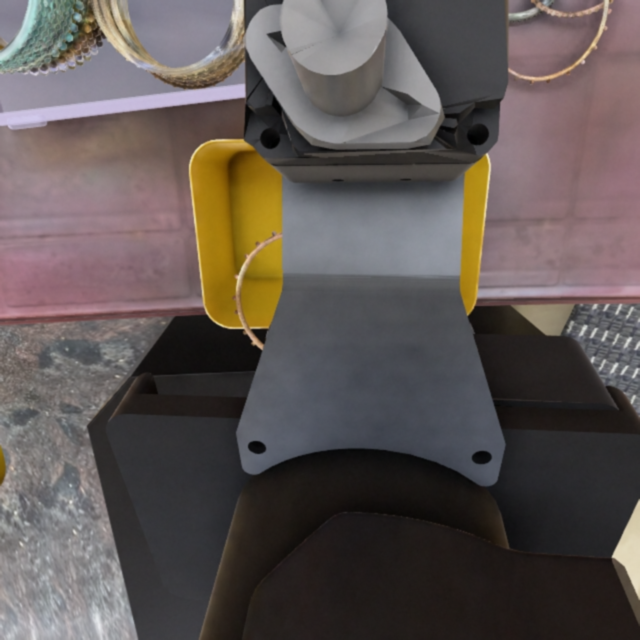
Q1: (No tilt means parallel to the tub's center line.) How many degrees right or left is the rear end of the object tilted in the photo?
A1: 9° left.
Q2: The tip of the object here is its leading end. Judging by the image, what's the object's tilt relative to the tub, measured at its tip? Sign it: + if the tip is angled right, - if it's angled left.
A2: 9°
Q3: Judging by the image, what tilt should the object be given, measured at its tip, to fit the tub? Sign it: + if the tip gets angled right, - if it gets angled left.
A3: -9°
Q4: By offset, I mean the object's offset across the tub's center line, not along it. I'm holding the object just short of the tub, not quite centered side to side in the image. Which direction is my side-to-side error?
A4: Leftward.
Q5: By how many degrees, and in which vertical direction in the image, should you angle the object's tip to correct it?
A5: 7° up
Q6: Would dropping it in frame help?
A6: No
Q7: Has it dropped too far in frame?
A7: Yes
